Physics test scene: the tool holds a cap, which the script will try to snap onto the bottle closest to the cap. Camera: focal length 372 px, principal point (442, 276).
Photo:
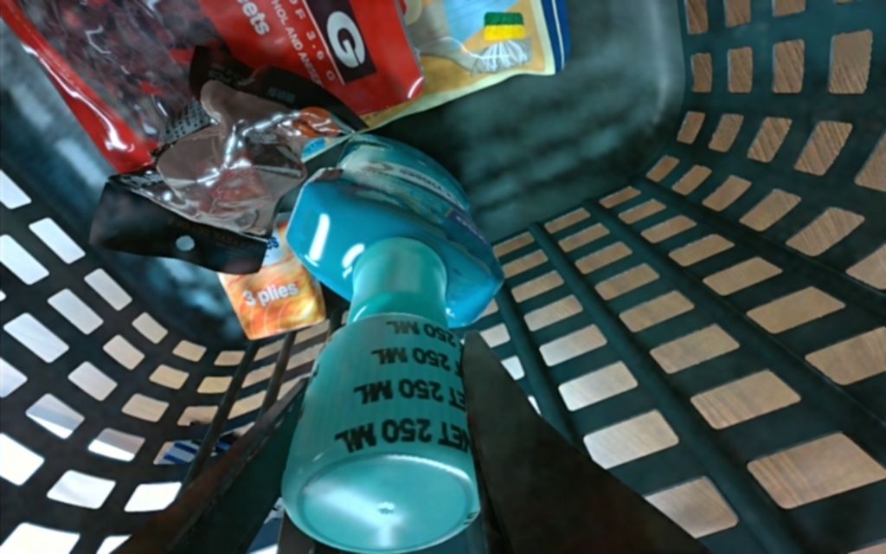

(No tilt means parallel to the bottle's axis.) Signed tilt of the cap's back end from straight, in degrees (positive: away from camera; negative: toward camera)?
+2°

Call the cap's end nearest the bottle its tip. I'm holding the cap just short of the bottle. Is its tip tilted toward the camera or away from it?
Toward the camera.

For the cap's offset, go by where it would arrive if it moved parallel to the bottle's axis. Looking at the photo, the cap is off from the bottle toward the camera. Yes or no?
No
